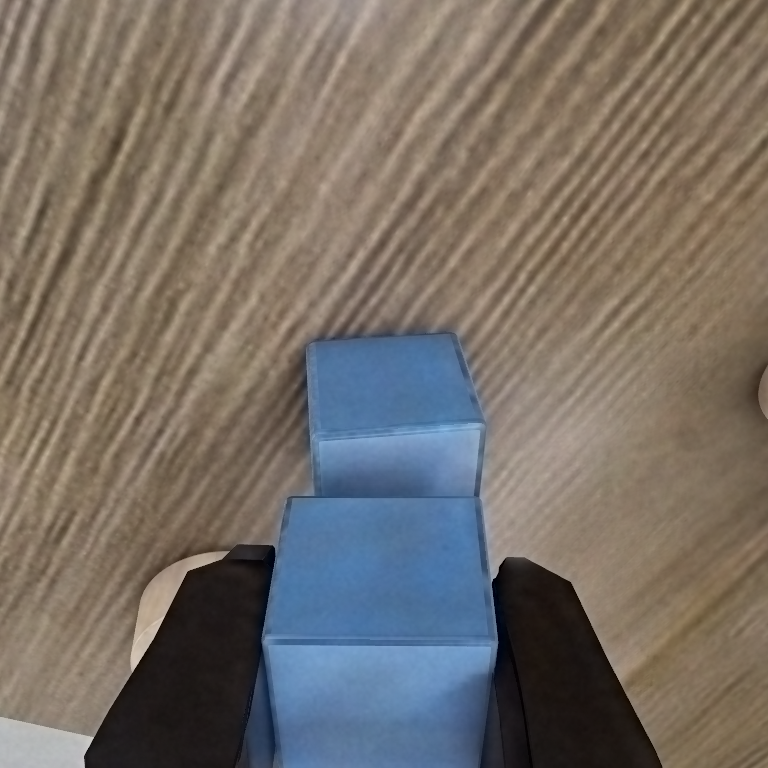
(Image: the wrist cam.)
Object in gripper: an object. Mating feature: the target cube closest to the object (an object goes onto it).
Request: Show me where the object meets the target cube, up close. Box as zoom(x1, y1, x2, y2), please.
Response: zoom(180, 310, 630, 760)
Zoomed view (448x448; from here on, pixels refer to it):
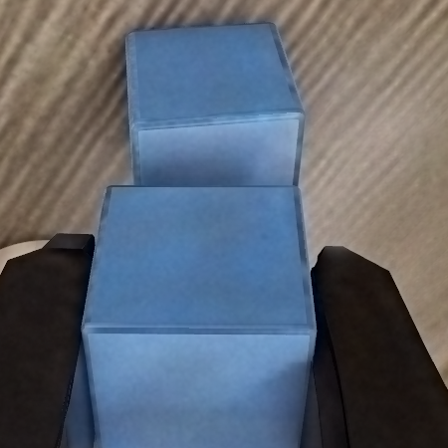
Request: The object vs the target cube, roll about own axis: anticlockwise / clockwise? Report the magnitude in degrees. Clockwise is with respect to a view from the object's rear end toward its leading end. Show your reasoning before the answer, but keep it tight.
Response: Across its leading end, its midline runs from (110, 251) to (295, 253)
Matched to the target cube, that would run from (110, 251) to (295, 253)
So it's rolled about 0°
Answer: 0 degrees
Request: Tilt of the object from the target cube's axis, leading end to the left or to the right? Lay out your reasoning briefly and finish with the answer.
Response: Leading end at (202, 252)
20 mm back along its center line: (200, 358)
If it were straight, that would be at (217, 358)
The difference has a component of 16.8 px to the left
At about 7.12 px/mm, that's 16.8 / 7.12 = 2.4 mm
Its rear end leans asin(2.4 / 20) = 7° that way, so its leading end points to the right
Answer: Right
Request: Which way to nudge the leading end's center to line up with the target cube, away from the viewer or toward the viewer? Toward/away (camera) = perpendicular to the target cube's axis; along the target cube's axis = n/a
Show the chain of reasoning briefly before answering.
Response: Leading end at (202, 252), target cube at (218, 188)
Gap along the axis ≈ 12.7 mm
Pushed straight on, it lands at (195, 197)
Its miss has a component of 5.3 px away from the viewer
Scale that way ≈ 4.24 px/mm
Offset = 5.3 / 4.24 = 1.2 mm
Answer: Toward
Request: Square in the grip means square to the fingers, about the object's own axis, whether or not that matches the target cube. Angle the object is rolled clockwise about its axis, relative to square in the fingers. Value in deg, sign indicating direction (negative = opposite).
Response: -1
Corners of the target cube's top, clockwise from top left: (128, 123), (308, 112), (296, 244), (137, 256)
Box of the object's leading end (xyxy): [104, 181, 301, 315]
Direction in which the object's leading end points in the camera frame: [0.02, -0.57, 0.82]
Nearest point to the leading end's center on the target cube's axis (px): (227, 243)
